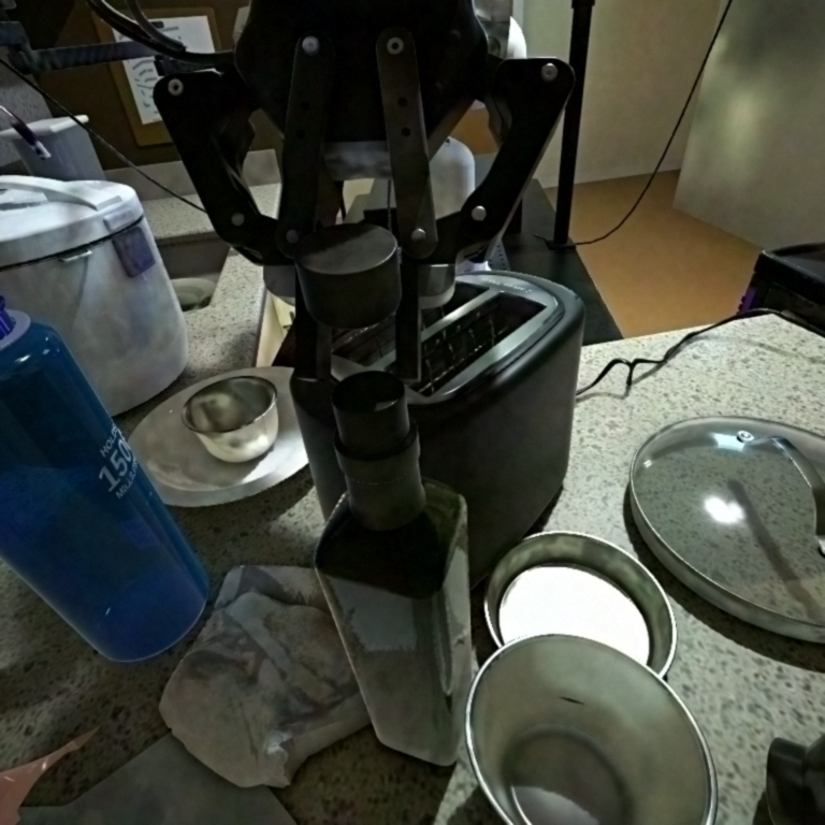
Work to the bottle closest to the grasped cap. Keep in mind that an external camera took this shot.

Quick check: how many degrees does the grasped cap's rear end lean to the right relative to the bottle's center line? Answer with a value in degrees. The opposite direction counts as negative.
0
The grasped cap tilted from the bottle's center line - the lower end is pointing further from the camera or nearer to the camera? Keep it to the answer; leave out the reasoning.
Further
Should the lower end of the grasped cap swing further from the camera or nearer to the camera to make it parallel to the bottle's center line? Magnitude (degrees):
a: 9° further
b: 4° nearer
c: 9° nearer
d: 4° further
c
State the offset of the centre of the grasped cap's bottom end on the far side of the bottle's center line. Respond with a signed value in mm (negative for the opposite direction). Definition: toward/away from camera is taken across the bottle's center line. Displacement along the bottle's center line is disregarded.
12.0
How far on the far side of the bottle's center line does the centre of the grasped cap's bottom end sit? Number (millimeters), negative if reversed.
12.0
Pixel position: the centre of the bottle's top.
[367, 390]
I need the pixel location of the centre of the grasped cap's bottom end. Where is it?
[354, 302]
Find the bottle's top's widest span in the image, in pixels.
75
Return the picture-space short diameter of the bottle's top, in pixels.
43
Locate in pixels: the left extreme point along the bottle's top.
[330, 396]
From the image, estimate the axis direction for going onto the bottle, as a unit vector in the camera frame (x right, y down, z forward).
[0.09, 0.78, 0.62]
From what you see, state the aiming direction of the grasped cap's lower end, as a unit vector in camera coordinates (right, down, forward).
[0.05, 0.68, 0.73]
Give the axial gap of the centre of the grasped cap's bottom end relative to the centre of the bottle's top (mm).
26.1
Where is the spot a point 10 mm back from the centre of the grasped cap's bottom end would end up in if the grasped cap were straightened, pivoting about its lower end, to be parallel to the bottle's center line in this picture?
[349, 271]
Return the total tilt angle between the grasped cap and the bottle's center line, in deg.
9
